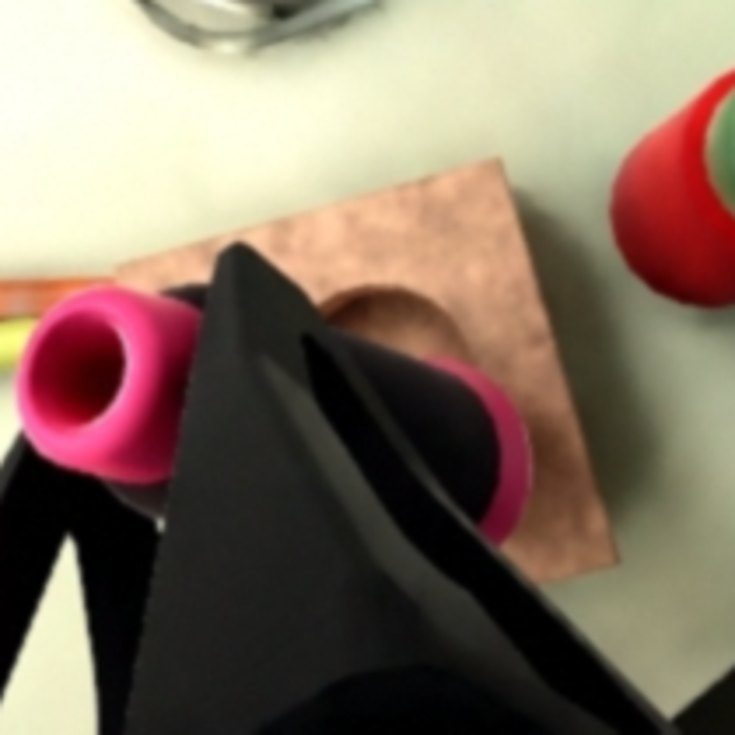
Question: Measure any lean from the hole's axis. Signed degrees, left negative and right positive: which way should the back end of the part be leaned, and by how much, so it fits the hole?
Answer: +16°

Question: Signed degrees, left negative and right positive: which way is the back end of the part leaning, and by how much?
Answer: -16°

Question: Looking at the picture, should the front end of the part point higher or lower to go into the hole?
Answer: higher

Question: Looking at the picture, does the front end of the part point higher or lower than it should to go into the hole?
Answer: lower

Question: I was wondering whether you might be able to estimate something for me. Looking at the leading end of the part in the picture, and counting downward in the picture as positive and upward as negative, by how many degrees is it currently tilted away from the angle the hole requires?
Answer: +9°

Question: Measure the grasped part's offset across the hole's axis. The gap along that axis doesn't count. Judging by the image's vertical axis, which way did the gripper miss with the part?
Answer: Down

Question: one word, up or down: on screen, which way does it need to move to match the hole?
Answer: up

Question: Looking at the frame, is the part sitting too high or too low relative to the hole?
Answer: Too low

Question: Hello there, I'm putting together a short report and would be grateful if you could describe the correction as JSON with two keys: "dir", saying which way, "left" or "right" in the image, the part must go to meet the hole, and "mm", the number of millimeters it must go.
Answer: {"dir": "left", "mm": 12.7}
